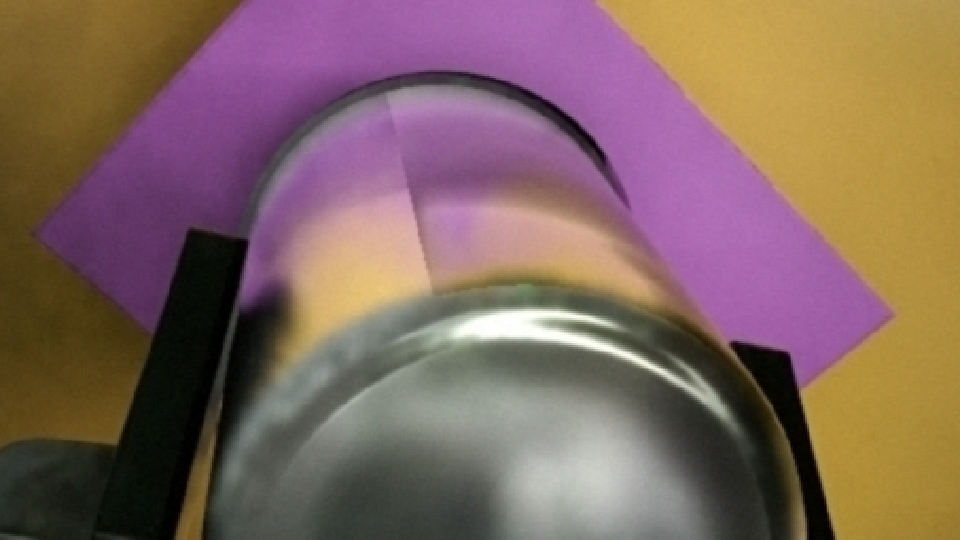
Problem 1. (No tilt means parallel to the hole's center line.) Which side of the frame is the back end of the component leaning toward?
Right

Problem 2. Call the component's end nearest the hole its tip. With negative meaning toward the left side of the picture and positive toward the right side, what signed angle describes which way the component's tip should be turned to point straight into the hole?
+5°

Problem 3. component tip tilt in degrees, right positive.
-5

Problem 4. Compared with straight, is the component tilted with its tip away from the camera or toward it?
It's tilted with its tip away from the camera.

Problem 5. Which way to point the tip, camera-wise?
Toward the camera.

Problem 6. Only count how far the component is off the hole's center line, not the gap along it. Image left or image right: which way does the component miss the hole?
Image left

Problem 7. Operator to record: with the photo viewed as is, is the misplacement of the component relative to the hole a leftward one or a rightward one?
Leftward

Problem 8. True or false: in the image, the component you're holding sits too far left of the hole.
True
